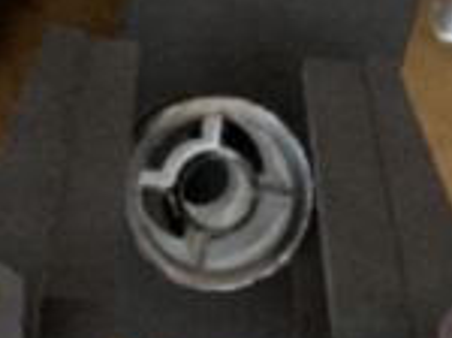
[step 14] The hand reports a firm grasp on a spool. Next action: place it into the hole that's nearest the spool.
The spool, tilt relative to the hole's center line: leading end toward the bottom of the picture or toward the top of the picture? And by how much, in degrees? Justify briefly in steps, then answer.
Leading end at (200, 176)
30 mm back along its center line: (215, 191)
If it were straight, that would be at (174, 200)
The difference has a component of 9.2 px toward the top of the picture
At about 7.79 px/mm, that's 9.2 / 7.79 = 1.2 mm
Its back end leans asin(1.2 / 30) = 2° that way, so its leading end points toward the bottom of the picture
Answer: 2° down
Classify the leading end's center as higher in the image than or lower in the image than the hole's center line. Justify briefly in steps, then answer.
Leading end at (200, 176), hole at (234, 201)
Gap along the axis ≈ 9.7 mm
Pushed straight in, it lands at (206, 169)
Its miss has a component of 31.8 px toward the top of the picture
Scale that way ≈ 6.46 px/mm
Offset = 31.8 / 6.46 = 4.9 mm
Answer: Higher
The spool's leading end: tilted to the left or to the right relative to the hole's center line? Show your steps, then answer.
Leading end at (200, 176)
30 mm back along its center line: (215, 191)
If it were straight, that would be at (174, 200)
The difference has a component of 40.6 px to the right
At about 7.72 px/mm, that's 40.6 / 7.72 = 5.3 mm
Its back end leans asin(5.3 / 30) = 10° that way, so its leading end points to the left
Answer: Left
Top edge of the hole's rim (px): (234, 118)
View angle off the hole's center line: 9°
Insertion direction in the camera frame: [0.06, 0.02, 1.00]
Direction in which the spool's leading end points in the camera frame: [-0.12, 0.06, 0.99]
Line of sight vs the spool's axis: 5°
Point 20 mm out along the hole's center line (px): (222, 218)
